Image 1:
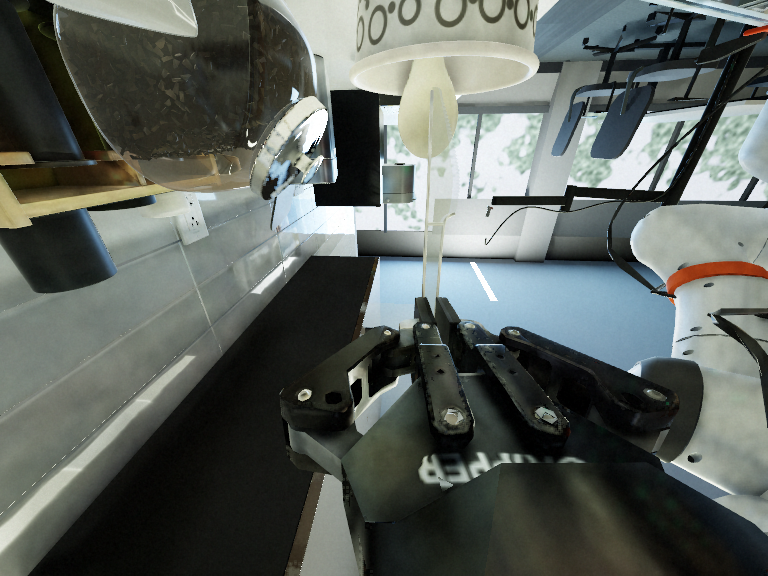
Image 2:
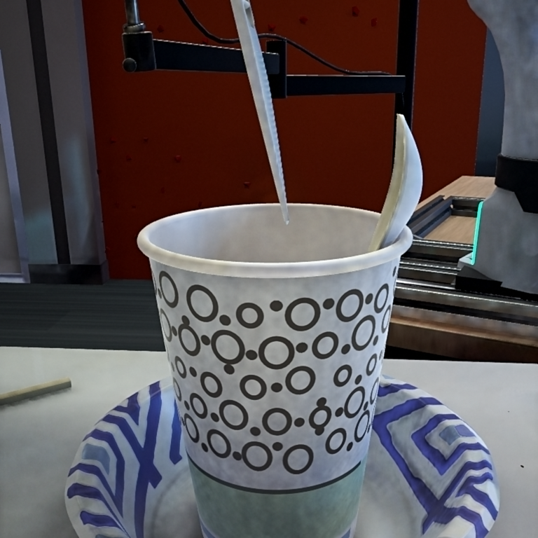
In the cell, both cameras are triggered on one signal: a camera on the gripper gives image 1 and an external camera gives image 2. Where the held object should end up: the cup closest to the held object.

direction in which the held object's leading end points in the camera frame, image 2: [0.23, 0.94, 0.26]

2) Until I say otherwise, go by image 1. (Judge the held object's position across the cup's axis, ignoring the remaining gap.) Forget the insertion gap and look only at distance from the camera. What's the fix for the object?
Move it toward the camera.

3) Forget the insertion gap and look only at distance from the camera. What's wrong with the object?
Too far from the camera.
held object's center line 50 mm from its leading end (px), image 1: (431, 189)
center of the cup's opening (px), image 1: (437, 81)
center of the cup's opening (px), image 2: (273, 227)
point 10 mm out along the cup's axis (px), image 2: (272, 197)
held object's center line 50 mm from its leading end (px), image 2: (251, 67)

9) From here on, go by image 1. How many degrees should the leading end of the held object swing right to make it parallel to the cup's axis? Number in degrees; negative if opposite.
1
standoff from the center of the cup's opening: 1.5 mm

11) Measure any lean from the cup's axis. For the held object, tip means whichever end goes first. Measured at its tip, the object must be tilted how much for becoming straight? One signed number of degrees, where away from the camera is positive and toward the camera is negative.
-12°

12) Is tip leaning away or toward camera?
away
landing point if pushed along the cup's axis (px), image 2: (287, 227)
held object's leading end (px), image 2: (287, 223)
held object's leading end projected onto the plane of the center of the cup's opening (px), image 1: (437, 83)
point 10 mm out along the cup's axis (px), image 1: (436, 105)
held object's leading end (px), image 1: (437, 87)
